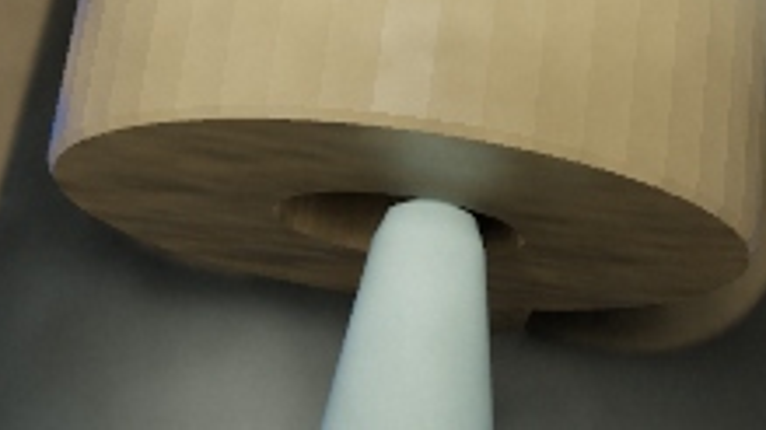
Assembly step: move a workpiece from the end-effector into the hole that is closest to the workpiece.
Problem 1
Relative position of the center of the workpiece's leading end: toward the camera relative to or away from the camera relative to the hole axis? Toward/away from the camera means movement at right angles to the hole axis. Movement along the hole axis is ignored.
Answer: Toward

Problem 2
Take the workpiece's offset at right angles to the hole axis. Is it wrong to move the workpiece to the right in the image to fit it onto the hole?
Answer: Yes

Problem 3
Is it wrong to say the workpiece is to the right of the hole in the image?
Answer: No
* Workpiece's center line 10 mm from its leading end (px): [414, 374]
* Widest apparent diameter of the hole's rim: 251 px
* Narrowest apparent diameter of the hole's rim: 60 px
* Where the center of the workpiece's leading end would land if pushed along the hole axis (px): [433, 200]
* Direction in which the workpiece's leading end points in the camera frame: [0.12, -0.92, 0.38]
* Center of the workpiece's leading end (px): [433, 204]

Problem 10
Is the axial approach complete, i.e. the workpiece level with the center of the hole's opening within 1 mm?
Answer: Yes
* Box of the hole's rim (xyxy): [274, 191, 522, 259]
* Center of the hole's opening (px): [398, 227]
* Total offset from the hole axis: 8.0 mm
